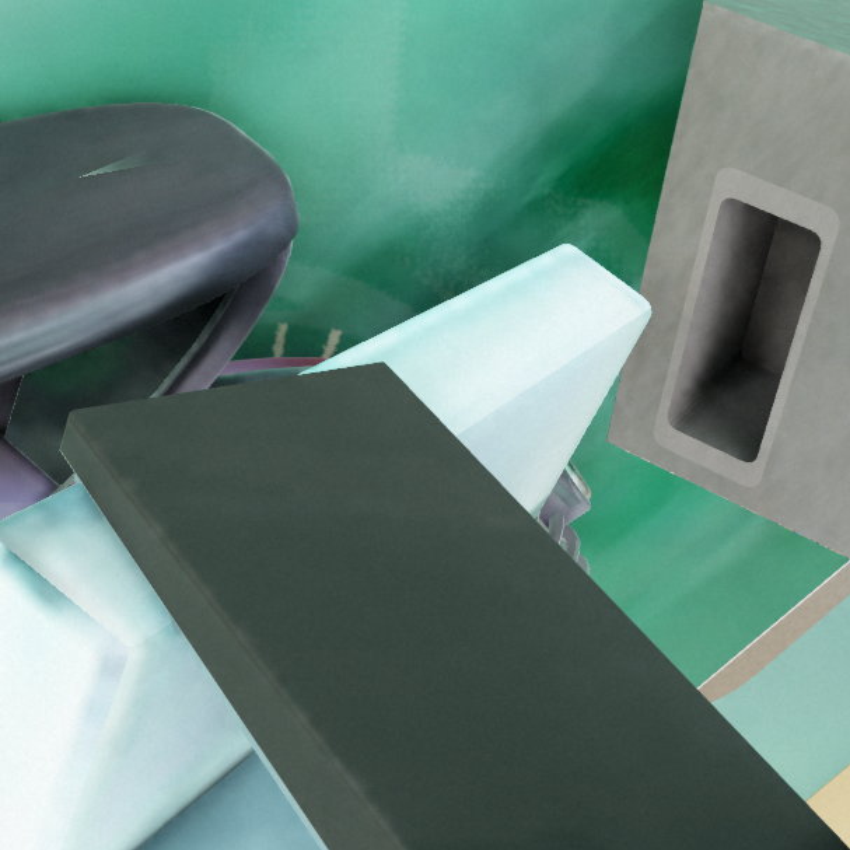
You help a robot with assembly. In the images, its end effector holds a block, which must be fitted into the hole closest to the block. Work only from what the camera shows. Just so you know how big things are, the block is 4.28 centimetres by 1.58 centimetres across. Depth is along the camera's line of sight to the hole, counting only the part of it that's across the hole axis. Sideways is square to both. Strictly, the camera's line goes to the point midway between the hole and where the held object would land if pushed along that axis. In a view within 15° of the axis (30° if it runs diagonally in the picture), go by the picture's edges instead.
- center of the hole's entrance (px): [739, 336]
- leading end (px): [551, 387]
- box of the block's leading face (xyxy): [455, 235, 660, 522]
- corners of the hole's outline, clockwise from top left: [722, 193], [824, 235], [754, 466], [665, 424]
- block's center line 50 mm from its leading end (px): [320, 543]
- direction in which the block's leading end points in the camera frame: [0.39, -0.37, 0.84]
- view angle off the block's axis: 37 degrees
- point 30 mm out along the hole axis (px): [656, 409]
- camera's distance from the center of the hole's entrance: 21.1 cm
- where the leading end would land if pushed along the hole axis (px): [679, 293]
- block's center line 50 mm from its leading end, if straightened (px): [311, 564]
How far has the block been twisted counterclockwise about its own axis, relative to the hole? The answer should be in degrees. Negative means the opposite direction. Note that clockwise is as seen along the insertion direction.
-14
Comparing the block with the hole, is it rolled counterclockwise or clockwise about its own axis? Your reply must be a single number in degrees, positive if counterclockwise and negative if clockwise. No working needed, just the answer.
-14
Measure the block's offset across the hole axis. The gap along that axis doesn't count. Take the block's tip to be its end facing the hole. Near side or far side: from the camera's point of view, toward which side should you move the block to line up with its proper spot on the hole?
Near side
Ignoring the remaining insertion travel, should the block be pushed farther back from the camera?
No.
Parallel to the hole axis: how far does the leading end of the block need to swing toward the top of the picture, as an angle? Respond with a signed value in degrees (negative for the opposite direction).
1
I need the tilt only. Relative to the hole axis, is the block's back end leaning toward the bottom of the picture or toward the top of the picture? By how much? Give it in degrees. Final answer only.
up, 1 degree
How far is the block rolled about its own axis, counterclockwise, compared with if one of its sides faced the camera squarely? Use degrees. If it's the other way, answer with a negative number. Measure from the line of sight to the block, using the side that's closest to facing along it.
23
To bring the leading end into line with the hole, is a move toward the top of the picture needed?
no
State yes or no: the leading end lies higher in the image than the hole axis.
yes
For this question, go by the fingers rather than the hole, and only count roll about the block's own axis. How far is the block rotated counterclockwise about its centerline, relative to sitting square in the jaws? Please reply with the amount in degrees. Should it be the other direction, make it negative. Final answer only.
-1
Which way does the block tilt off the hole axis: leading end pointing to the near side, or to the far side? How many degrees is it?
far side, 4 degrees
